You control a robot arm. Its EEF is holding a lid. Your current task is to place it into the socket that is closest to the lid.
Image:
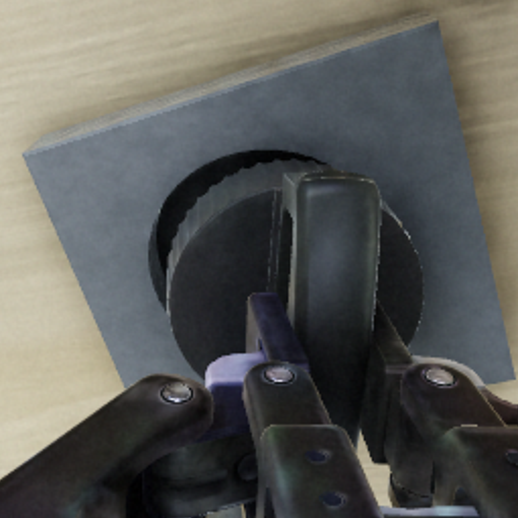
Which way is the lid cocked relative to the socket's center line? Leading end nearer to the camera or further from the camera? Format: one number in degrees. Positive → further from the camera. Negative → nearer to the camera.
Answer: 2.1
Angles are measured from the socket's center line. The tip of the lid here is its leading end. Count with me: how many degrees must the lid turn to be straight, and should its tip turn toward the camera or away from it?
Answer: 2.1 degrees, toward the camera.
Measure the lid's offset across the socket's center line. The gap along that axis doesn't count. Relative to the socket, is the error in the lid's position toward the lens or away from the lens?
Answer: Toward the lens
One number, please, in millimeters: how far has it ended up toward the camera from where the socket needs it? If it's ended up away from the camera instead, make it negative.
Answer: +2 mm
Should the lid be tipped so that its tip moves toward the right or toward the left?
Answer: Its tip should move toward the right.
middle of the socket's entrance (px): [266, 265]
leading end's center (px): [284, 271]
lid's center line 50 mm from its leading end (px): [314, 364]
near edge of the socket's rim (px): [273, 149]
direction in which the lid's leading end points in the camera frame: [0.01, -0.38, 0.93]
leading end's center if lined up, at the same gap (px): [265, 275]
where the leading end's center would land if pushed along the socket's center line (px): [284, 262]
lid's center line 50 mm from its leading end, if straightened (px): [279, 369]
